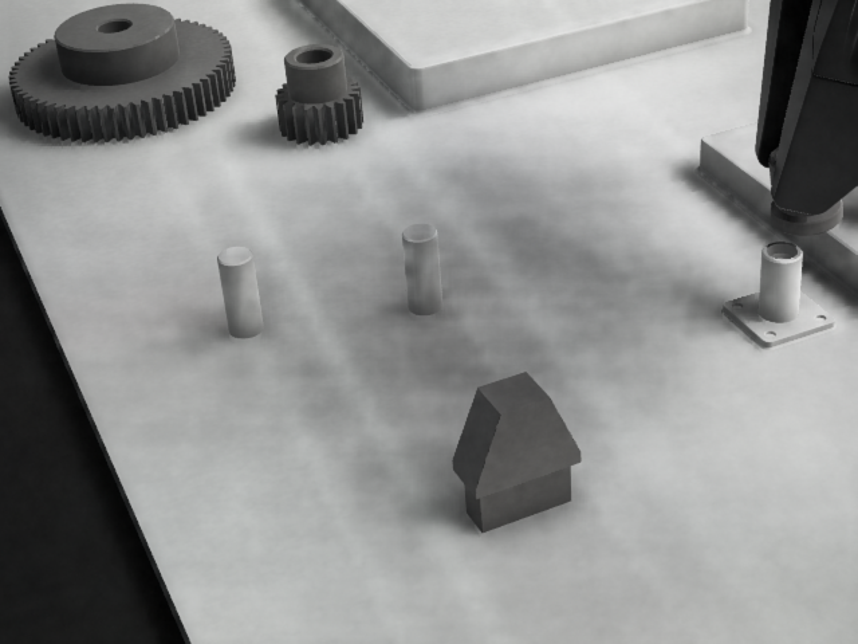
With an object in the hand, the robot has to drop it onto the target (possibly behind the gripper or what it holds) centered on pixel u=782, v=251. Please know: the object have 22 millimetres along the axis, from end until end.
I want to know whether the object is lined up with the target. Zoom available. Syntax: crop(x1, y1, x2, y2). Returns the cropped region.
crop(708, 170, 858, 320)
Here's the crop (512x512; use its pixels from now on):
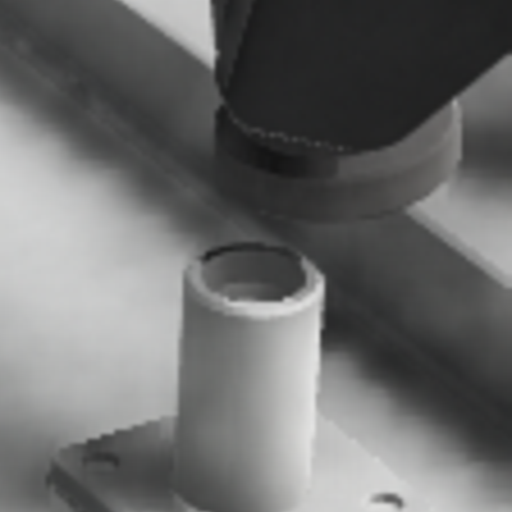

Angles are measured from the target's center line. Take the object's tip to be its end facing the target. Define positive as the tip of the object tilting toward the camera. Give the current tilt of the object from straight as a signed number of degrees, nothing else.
-2.5

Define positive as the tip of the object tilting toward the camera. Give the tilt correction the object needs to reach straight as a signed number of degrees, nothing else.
2.5

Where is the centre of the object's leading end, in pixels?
(336, 162)

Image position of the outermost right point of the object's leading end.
(461, 156)

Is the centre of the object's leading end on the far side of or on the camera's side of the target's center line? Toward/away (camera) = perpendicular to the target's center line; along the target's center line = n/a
far side

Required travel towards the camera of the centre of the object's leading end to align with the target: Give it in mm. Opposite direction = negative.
+7.9

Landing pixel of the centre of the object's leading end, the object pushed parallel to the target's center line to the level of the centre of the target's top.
(333, 214)

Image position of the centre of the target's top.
(253, 276)

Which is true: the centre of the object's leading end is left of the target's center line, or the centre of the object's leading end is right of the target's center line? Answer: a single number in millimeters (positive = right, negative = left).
+4.5

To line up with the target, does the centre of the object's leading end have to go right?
no

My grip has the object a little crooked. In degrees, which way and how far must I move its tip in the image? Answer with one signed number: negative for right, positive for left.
6.3°

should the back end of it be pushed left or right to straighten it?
right
